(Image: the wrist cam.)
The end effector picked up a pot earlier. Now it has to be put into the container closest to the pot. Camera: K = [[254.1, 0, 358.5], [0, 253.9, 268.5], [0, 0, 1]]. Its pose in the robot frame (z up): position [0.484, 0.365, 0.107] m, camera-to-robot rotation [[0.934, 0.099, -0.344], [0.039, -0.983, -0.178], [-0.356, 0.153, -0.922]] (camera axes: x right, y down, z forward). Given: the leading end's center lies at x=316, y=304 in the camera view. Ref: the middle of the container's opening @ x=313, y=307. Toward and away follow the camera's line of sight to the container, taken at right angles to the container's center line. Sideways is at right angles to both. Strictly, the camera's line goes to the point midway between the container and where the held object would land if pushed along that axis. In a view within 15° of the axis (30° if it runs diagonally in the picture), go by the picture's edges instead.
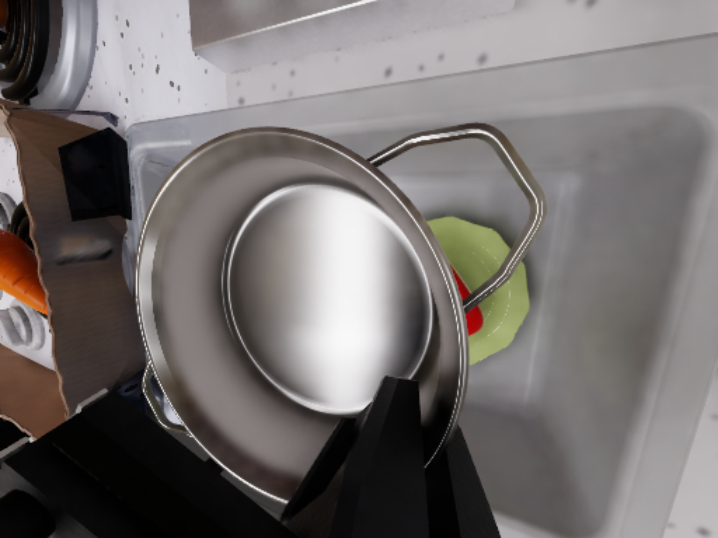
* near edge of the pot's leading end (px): x=424, y=243
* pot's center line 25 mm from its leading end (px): x=266, y=331
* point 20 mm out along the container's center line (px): x=288, y=322
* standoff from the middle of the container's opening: 29.6 mm
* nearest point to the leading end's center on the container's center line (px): x=273, y=330
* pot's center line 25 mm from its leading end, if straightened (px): x=266, y=332
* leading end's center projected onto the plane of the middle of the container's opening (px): x=349, y=285

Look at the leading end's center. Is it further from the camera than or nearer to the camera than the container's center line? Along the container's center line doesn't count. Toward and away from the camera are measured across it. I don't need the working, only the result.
nearer

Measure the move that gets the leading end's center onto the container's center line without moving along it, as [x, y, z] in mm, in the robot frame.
[-18.6, -13.3, 0.0]

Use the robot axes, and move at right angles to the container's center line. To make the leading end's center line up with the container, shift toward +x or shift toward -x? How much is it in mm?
-x, 18.6 mm

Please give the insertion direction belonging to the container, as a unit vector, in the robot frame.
[0.00, 0.00, -1.00]
